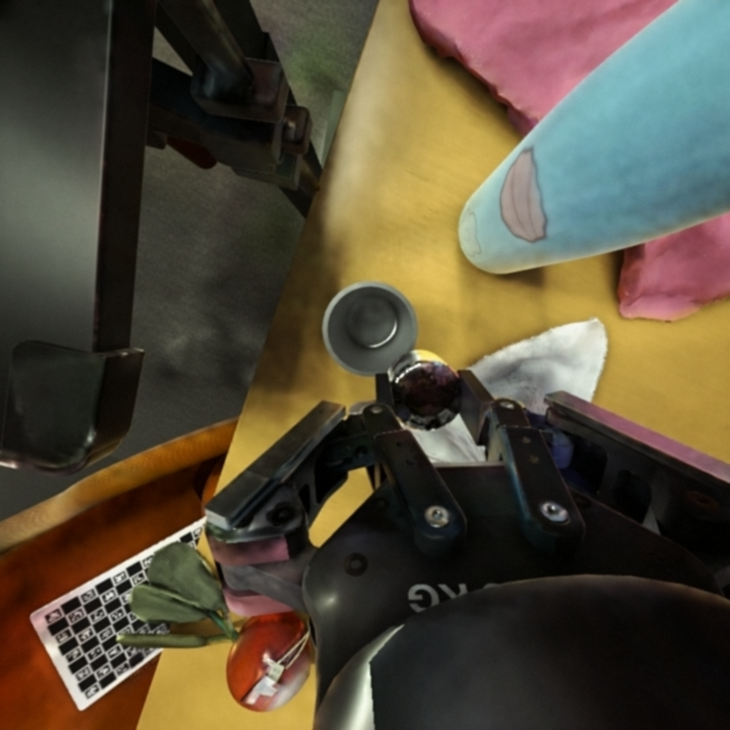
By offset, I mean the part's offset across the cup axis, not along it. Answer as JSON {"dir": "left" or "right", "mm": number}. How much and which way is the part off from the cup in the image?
{"dir": "right", "mm": 28.5}
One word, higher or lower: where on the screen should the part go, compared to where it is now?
higher
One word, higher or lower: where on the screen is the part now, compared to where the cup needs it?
lower
